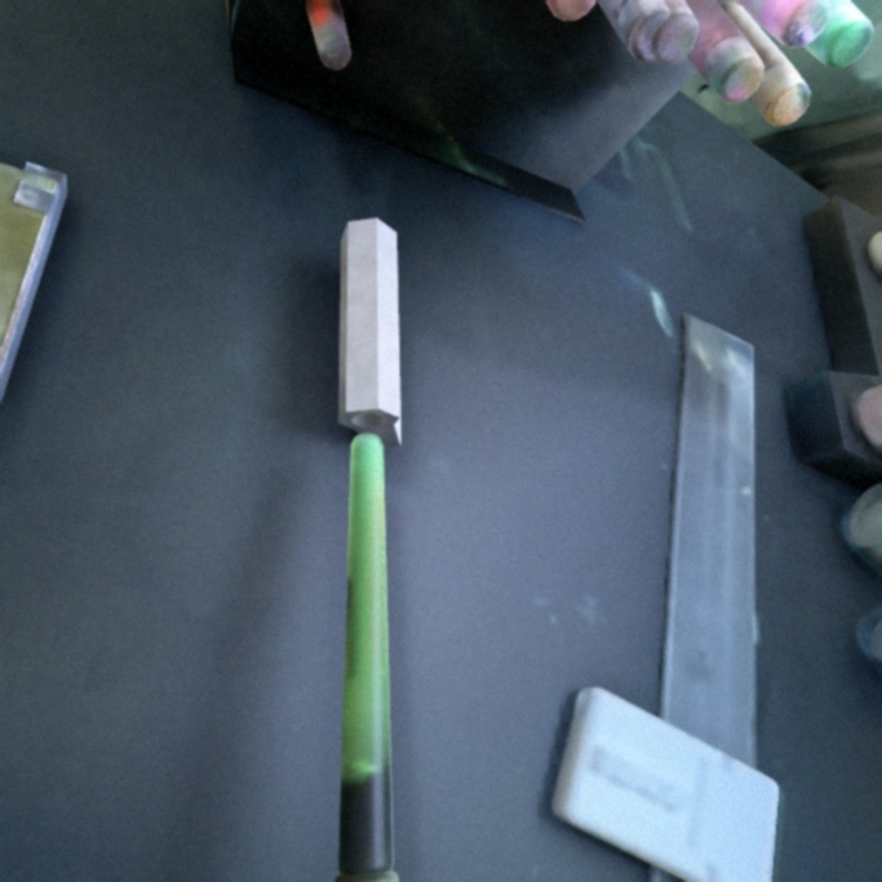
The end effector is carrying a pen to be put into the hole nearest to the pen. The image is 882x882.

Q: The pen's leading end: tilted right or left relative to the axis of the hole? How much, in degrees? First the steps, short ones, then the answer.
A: Leading end at (367, 438)
50 mm back along its center line: (366, 640)
If it were straight, that would be at (367, 646)
The difference has a component of 1.1 px left
At about 4.62 px/mm, that's 1.1 / 4.62 = 0.2 mm
Its back end leans asin(0.2 / 50) = 0° that way
Final answer: 0°
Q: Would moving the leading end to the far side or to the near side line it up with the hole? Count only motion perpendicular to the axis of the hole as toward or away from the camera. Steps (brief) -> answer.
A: Leading end at (367, 438), hole at (369, 420)
Gap along the axis ≈ 6.1 mm
Pushed straight in, it lands at (367, 416)
Its miss has a component of 4.7 px to the near side
Scale that way ≈ 1.5 px/mm
Offset = 4.7 / 1.5 = 3.1 mm
Final answer: far side
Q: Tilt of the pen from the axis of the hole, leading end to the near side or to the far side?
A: far side
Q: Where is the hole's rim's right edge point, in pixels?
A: (387, 420)
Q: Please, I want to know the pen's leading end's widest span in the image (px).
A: 30 px
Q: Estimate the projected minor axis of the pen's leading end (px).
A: 15 px
